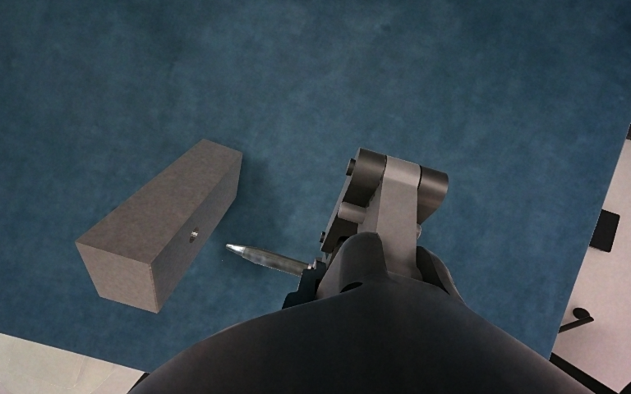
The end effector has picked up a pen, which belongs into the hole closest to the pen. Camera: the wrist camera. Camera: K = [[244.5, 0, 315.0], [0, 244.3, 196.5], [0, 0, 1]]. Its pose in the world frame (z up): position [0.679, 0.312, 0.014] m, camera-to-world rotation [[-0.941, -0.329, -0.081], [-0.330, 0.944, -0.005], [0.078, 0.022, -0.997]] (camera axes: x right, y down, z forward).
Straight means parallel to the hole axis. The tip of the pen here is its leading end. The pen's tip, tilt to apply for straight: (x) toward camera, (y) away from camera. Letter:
x
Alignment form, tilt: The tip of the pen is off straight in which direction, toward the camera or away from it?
The tip is off straight by 7° away from the camera.
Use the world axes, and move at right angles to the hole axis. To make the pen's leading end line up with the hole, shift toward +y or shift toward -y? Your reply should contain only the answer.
-y
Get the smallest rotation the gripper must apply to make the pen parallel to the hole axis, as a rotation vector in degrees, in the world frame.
[0, -6, -3]
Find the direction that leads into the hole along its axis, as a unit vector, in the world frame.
[1.00, 0.00, 0.00]
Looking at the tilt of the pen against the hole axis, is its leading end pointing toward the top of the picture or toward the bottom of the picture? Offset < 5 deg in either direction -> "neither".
neither
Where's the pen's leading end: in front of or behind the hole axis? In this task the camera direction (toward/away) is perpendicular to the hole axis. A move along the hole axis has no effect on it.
Behind
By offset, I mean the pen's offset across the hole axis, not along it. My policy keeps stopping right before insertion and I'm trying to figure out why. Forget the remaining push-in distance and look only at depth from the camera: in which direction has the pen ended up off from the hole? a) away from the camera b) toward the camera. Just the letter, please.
a
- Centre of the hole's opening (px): (194, 234)
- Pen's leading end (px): (226, 245)
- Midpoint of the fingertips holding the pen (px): (327, 280)
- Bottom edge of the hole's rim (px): (190, 243)
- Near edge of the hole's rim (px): (191, 234)
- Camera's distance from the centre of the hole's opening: 16.7 cm
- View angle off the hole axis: 73 deg
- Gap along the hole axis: 18.8 mm
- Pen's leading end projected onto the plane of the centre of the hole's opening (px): (198, 236)
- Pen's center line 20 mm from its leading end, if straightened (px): (256, 255)
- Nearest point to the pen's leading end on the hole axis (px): (224, 244)
